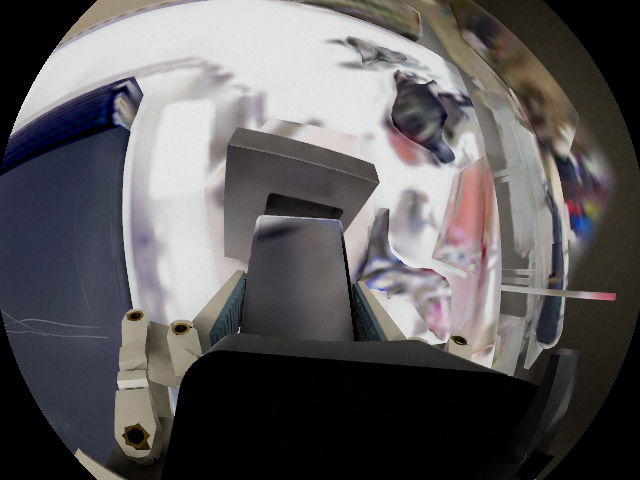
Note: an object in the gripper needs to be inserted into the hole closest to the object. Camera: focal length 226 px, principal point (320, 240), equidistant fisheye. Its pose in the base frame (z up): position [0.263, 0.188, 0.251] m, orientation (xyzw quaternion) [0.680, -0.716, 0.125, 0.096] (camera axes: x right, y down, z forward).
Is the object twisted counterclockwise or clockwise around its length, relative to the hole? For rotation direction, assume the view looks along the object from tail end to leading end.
Counterclockwise

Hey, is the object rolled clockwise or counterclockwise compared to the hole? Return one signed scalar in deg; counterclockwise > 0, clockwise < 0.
11.6

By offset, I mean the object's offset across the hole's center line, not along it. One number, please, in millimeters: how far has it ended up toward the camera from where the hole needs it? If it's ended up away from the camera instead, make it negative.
+3.6 mm

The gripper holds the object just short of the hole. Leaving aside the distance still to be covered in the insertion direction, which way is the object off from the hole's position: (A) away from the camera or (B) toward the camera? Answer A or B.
B

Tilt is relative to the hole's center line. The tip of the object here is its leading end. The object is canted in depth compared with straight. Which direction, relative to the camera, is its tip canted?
Away from the camera

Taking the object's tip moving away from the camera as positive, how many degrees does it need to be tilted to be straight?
-4.6°

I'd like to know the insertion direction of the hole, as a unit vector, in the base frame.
[0.83, -0.20, -0.52]

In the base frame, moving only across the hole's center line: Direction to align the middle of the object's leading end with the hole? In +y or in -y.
-y

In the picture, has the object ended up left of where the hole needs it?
Yes

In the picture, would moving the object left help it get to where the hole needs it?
No

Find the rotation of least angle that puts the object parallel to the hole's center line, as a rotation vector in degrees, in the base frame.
[-1, -5, 0]

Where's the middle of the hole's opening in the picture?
(303, 212)

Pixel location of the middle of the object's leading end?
(298, 228)

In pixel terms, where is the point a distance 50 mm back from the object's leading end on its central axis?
(298, 297)

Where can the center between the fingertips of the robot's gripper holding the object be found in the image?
(299, 290)

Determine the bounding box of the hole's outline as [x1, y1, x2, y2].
[263, 192, 345, 230]

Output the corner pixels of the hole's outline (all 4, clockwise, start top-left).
(269, 192), (345, 209), (331, 230), (263, 216)

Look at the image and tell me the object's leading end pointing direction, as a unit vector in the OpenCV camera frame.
[-0.05, -0.76, 0.64]

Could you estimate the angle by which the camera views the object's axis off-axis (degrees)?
46.9 deg

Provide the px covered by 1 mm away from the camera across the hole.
0.9

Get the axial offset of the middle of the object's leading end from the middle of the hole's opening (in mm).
17.6 mm

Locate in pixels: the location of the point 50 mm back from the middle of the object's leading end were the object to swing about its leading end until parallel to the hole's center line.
(295, 300)

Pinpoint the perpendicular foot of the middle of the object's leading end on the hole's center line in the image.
(302, 231)

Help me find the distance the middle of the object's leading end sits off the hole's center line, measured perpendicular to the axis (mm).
4.4 mm
